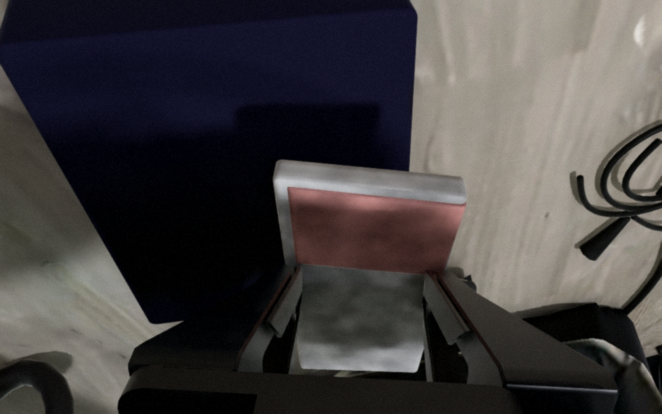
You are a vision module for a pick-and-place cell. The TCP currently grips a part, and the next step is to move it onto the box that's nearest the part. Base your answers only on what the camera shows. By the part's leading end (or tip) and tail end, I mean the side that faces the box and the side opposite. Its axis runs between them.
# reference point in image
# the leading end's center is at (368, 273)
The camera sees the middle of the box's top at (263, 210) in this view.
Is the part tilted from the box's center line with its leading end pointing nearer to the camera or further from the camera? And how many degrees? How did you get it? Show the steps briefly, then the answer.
If it were straight, the part would be seen about 59° from end-on
It's seen about 52° from end-on
Its tail end leans 59 - 52 = 7° nearer to the camera, so its leading end points further from the camera
Answer: 7° further

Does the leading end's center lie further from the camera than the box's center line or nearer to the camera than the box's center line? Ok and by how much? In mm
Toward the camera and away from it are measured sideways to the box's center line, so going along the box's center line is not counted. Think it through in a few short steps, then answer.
Leading end at (368, 273), box at (263, 210)
Gap along the axis ≈ 47.6 mm
Pushed straight on, it lands at (337, 170)
Its miss has a component of 21.8 px nearer to the camera
Scale that way ≈ 1.7 px/mm
Offset = 21.8 / 1.7 = 12.8 mm
Answer: 12.8 mm nearer

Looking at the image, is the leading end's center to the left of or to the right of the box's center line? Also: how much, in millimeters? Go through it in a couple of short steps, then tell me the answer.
Leading end at (368, 273), box at (263, 210)
Gap along the axis ≈ 47.6 mm
Pushed straight on, it lands at (337, 170)
Its miss has a component of 80.2 px to the right
Scale that way ≈ 2.57 px/mm
Offset = 80.2 / 2.57 = 31.2 mm
Answer: 31.2 mm right
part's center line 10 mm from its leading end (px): (367, 298)
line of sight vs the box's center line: 50°
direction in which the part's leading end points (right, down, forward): [0.07, -0.71, 0.70]
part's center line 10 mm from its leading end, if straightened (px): (376, 299)
